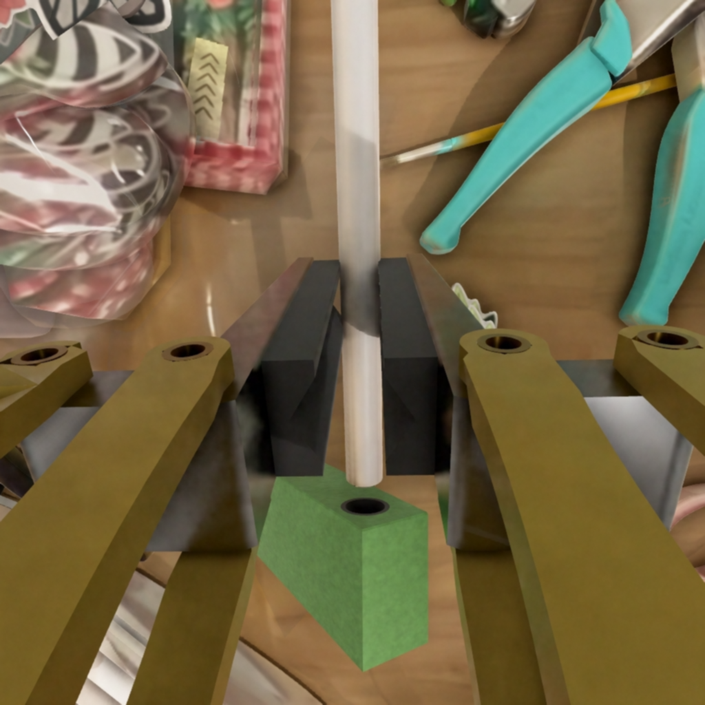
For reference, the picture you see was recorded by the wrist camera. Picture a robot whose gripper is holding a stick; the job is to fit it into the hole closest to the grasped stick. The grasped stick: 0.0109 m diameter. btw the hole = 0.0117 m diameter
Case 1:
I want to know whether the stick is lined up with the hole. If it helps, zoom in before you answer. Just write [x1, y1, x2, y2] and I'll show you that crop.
[280, 350, 490, 560]
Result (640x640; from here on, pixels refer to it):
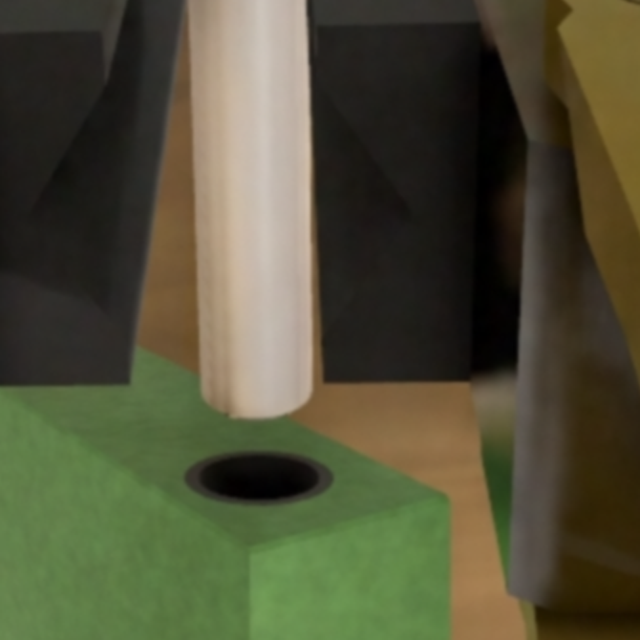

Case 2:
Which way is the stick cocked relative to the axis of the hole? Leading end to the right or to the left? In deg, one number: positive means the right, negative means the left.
+1

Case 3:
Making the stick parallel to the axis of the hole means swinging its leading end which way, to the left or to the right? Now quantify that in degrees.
1° left

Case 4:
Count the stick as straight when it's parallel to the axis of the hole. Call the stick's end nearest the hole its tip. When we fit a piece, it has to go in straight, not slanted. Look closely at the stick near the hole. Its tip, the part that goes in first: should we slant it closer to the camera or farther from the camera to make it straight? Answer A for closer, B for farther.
A

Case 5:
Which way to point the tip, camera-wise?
Toward the camera.

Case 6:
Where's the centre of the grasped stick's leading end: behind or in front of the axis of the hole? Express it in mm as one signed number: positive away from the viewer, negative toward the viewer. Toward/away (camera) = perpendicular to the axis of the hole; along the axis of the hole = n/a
+4

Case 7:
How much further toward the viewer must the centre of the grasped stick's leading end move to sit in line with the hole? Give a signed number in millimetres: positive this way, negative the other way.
+4

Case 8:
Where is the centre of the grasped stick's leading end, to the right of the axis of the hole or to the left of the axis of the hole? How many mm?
0 mm

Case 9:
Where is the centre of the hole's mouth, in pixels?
(258, 476)

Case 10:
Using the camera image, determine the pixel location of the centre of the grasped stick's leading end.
(256, 394)

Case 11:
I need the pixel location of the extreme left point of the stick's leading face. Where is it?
(201, 395)

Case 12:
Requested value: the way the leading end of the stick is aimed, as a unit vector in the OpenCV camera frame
[0.03, 0.97, 0.26]

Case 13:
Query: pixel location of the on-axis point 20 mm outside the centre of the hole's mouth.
(257, 271)

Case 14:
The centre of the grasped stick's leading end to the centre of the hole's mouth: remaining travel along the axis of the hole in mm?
7 mm

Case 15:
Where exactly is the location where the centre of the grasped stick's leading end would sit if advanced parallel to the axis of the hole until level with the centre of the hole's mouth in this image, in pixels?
(257, 462)
